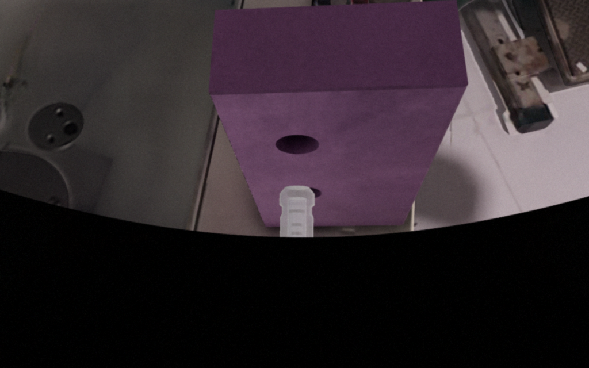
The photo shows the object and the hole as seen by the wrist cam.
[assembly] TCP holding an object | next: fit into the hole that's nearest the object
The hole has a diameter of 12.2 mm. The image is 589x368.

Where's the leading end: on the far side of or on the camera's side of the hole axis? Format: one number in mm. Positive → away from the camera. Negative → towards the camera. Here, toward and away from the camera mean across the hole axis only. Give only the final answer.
6.3

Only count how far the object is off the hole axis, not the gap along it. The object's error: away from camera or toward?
Away from the camera.

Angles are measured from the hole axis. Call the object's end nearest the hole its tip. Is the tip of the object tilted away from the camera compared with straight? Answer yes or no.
no

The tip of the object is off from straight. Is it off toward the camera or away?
toward
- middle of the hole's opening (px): x=297, y=144
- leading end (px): x=297, y=187
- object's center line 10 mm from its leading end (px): x=296, y=222
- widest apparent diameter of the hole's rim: 44 px
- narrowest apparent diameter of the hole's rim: 19 px
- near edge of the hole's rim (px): x=297, y=134
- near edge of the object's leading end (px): x=297, y=184
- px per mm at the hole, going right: 3.6
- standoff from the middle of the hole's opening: 10.5 mm
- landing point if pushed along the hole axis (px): x=297, y=154
